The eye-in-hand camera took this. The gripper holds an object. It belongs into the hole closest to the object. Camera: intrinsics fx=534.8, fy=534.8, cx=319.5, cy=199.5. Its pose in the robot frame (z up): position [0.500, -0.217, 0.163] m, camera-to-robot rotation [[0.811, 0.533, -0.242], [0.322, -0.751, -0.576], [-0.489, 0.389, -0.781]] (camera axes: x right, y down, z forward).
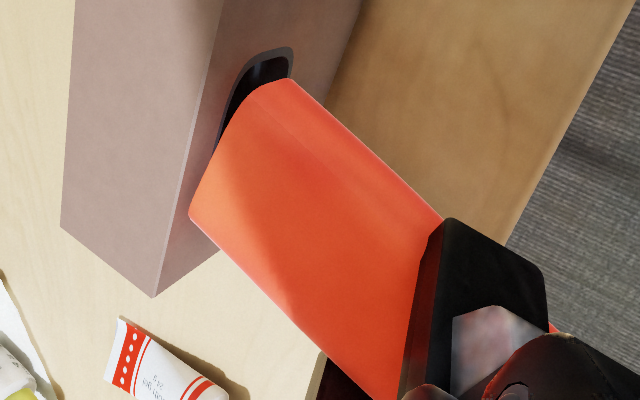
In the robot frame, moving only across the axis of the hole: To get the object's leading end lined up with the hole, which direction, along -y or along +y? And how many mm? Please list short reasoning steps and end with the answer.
Move down in the image ≈ -3.2 mm, along [0.00, -0.81, 0.59]
Move farther from the camera ≈ 8.3 mm, along [0.00, -0.59, -0.81]
y: -3.2 × -0.81 + 8.3 × -0.59 = -2.3 mm
Final answer: -y, 2.3 mm

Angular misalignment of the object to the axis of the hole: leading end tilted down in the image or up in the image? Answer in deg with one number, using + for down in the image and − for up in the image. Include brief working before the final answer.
Leading end at [237, 151]
30 mm back along its center line: [333, 242]
If it were straight, that would be at [347, 223]
The difference has a component of 23.5 px down in the image
At about 4.69 px/mm, that's 23.5 / 4.69 = 5.0 mm
Its tail end leans asin(5.0 / 30) = 10° that way, so its leading end points up in the image
Final answer: -10

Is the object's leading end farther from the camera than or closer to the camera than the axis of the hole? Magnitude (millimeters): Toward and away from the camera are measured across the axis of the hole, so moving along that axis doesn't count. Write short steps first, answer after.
Leading end at [237, 151], hole at [245, 139]
Gap along the axis ≈ 3.5 mm
Pushed straight in, it lands at [225, 143]
Its miss has a component of 15.2 px closer to the camera
Scale that way ≈ 1.83 px/mm
Offset = 15.2 / 1.83 = 8.3 mm
Final answer: Closer, 8.3 mm

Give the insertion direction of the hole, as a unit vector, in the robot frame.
[-1.00, 0.00, 0.00]

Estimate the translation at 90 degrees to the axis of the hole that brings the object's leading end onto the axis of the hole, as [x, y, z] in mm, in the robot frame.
[0.0, -2.3, -8.6]

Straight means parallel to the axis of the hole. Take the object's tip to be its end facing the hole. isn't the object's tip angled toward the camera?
yes

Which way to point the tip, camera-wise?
Away from the camera.

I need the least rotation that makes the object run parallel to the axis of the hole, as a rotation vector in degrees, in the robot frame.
[0, 3, 10]

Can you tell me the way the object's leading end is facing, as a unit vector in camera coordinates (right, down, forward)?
[-0.72, -0.67, 0.17]
